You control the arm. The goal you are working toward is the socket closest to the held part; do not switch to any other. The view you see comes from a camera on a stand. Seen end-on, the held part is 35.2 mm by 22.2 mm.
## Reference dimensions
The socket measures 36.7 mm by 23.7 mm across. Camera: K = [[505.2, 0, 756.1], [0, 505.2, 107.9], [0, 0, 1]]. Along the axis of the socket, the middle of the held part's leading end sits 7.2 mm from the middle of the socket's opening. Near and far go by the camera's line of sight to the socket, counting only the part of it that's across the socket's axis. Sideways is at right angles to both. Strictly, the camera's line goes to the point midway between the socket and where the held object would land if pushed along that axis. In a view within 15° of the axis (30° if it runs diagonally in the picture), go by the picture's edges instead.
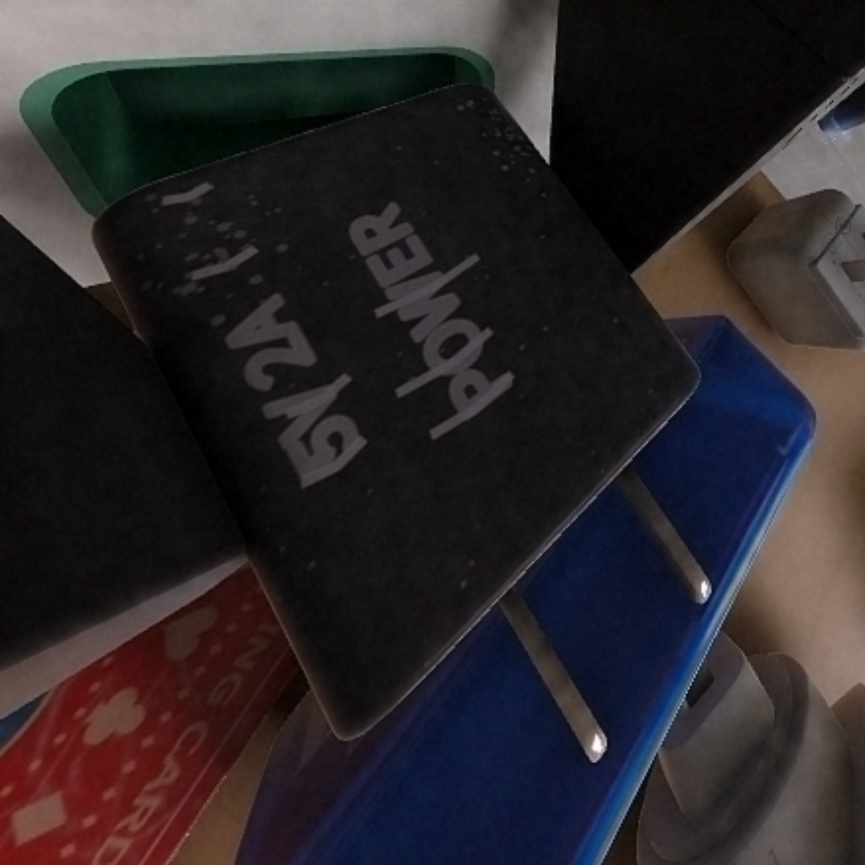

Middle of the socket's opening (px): (317, 134)
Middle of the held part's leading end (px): (339, 169)
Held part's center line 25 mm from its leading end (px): (451, 345)
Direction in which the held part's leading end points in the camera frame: [-0.64, -0.74, 0.19]
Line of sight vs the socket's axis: 45°
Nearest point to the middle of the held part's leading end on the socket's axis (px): (323, 177)
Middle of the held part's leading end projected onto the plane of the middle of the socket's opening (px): (333, 127)

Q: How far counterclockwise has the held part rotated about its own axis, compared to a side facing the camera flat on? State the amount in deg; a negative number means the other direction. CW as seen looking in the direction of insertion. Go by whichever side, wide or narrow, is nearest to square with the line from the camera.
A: -6

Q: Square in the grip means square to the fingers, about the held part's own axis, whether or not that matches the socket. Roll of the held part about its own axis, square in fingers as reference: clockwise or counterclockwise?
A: Counterclockwise

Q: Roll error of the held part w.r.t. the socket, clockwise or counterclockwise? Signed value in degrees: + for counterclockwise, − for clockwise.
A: 4

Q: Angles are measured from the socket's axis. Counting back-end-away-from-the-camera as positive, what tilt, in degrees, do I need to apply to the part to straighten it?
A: -12 degrees

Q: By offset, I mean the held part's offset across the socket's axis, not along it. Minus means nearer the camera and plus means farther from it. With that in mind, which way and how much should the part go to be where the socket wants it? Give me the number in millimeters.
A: +1.0 mm

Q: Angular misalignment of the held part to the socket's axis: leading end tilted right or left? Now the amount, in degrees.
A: Left, 16°

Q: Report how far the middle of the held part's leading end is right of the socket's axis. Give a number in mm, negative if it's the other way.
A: 1.6
